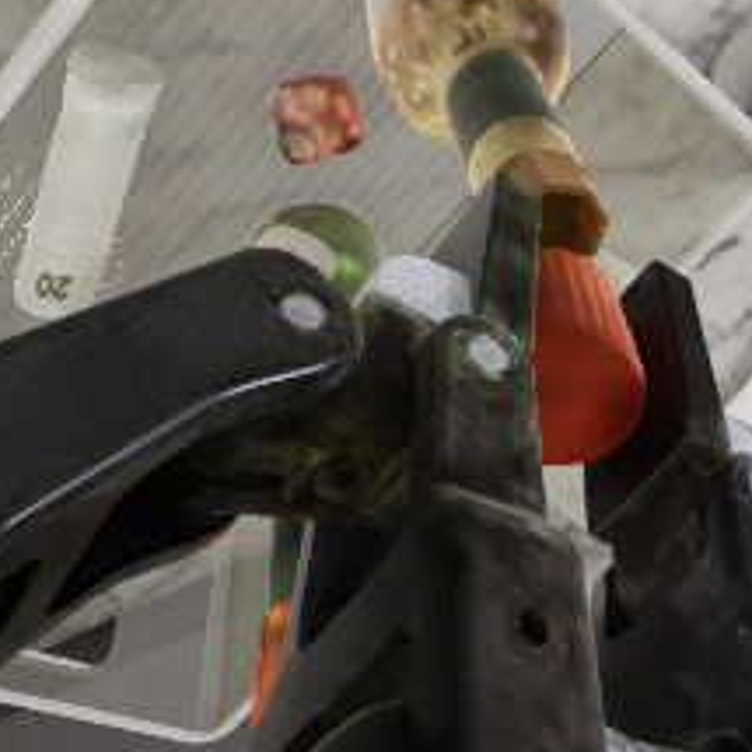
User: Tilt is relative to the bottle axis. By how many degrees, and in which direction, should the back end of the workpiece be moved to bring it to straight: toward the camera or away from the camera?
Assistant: 6°, away from the camera
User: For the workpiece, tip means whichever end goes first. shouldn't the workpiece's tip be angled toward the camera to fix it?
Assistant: yes
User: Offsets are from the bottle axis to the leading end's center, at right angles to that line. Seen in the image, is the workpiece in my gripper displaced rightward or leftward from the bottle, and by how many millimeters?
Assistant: Leftward, 6.3 mm
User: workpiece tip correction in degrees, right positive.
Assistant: -7
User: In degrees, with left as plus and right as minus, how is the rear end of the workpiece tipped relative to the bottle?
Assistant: +7°
